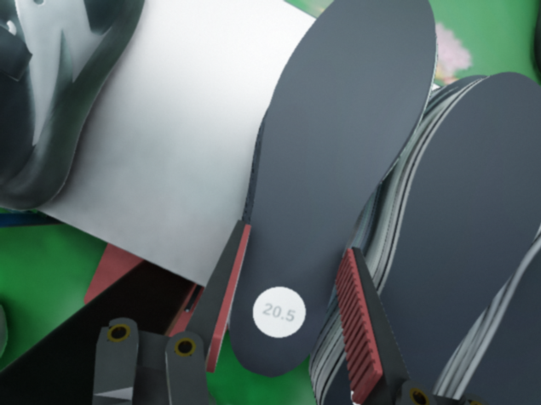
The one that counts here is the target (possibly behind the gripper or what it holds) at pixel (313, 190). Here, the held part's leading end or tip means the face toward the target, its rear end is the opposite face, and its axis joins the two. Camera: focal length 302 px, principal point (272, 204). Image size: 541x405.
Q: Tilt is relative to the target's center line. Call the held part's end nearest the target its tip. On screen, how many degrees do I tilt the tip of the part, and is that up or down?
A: 2°, up
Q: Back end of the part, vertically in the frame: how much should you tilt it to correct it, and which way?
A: 2°, down
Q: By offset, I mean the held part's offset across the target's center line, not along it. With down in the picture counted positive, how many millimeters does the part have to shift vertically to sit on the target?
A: 2.9 mm
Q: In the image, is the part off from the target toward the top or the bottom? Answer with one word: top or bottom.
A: top
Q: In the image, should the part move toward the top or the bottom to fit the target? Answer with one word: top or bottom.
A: bottom
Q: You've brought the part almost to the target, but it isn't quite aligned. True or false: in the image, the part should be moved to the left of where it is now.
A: False
